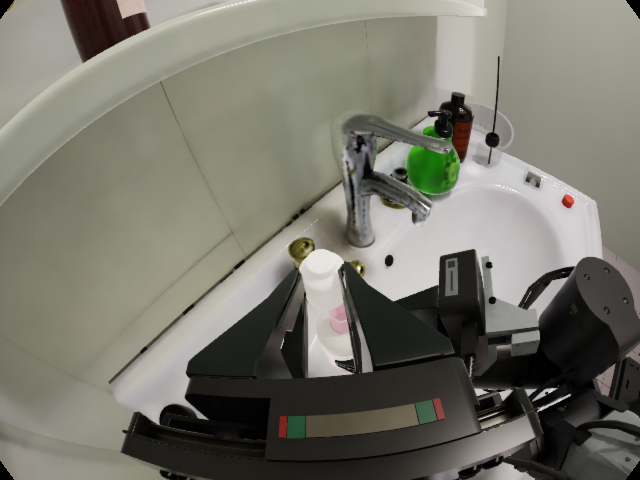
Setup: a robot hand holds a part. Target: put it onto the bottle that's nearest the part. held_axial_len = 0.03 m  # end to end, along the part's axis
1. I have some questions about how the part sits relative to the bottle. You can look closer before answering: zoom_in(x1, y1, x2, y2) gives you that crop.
zoom_in(270, 250, 380, 360)
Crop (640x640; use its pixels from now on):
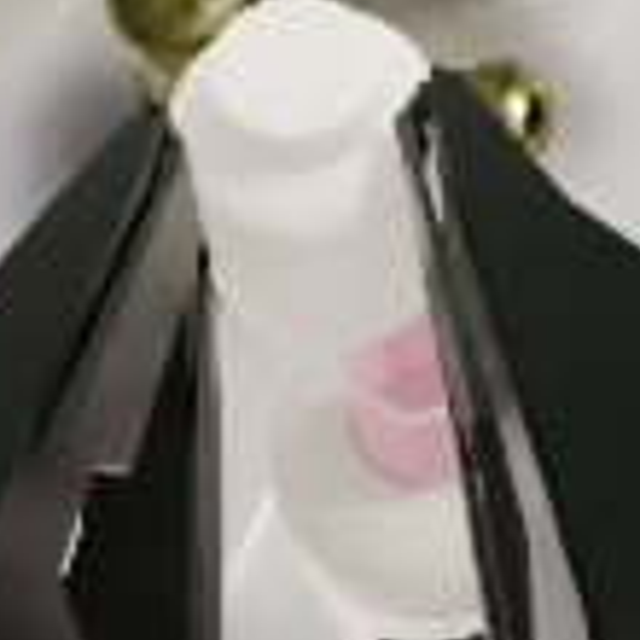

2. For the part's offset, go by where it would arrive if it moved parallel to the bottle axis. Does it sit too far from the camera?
No.

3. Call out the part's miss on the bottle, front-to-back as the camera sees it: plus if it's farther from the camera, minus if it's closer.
-2.1 mm

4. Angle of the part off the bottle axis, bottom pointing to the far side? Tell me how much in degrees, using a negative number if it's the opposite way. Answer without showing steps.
0.9

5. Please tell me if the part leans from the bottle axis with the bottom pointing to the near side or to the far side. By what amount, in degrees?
0.9° to the far side

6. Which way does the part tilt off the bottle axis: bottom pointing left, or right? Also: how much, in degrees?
0.6° left
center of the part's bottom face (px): (329, 237)
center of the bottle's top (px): (417, 352)
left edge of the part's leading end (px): (207, 261)
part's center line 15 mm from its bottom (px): (311, 156)
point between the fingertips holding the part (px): (314, 171)
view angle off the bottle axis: 25.2°
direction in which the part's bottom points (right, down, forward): [0.13, 0.63, 0.77]
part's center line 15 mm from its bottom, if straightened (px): (309, 154)
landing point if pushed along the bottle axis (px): (364, 380)
